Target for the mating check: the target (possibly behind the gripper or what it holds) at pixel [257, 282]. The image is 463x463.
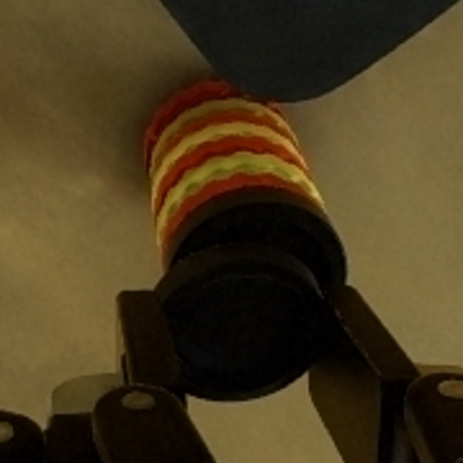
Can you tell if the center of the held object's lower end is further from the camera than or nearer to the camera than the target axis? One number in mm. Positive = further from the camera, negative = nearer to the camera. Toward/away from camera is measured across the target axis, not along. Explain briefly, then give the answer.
Leading end at (232, 312), target at (257, 282)
Gap along the axis ≈ 2.2 mm
Pushed straight on, it lands at (230, 305)
Its miss has a component of 15.1 px further from the camera
Scale that way ≈ 4.6 px/mm
Offset = 15.1 / 4.6 = 3.3 mm
Answer: 3.3
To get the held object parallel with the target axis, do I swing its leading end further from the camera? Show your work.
If it were straight, the held object would be seen about 37° from end-on
It's seen about 40° from end-on
Its back end leans 40 - 37 = 3° further from the camera, so its leading end points nearer to the camera
Answer: Yes
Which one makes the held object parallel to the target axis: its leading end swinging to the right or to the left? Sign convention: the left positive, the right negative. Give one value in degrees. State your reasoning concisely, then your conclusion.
Leading end at (232, 312)
10 mm back along its center line: (243, 350)
If it were straight, that would be at (242, 348)
The difference has a component of 0.1 px to the right
At about 6.02 px/mm, that's 0.1 / 6.02 = 0.0 mm
Its back end leans asin(0.0 / 10) = 0° that way
Answer: 0
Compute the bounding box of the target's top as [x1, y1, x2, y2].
[167, 204, 348, 355]
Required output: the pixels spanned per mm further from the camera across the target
4.6
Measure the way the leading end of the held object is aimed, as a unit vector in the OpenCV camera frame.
[-0.06, -0.53, 0.85]
